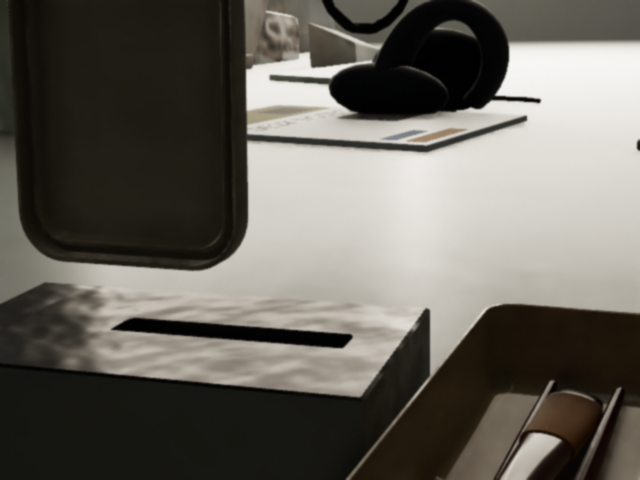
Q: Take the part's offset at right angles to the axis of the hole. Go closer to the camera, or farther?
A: Closer.
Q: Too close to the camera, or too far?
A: Too far.
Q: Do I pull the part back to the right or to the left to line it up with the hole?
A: right
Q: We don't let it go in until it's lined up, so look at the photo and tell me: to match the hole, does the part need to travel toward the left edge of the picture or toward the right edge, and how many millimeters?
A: Toward the right edge, 21 mm
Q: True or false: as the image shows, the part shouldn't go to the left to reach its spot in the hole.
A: True
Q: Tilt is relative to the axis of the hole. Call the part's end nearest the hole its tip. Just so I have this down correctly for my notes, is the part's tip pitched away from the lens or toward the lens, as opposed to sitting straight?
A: Toward
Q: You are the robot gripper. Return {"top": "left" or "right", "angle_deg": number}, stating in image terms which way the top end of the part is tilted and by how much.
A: {"top": "right", "angle_deg": 2}
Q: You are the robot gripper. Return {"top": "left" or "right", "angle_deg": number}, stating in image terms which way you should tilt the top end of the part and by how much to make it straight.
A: {"top": "left", "angle_deg": 2}
